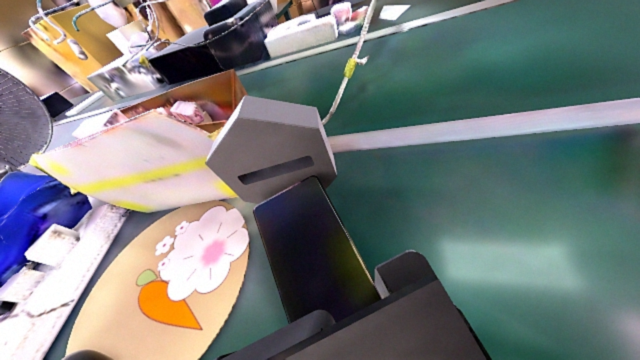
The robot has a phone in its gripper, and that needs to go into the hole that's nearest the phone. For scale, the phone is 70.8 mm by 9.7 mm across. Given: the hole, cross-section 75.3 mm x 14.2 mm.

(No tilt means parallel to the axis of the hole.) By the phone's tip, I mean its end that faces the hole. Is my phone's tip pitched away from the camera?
No.
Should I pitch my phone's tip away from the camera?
Yes.
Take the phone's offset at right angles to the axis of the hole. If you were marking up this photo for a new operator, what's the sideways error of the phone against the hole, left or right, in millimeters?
Right, 10 mm
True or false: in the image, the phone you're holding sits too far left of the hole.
False
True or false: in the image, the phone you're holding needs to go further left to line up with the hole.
True
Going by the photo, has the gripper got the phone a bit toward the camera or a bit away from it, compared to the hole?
A bit away from the camera, 16 mm.
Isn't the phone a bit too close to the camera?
No
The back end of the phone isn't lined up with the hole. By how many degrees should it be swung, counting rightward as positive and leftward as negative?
-22°
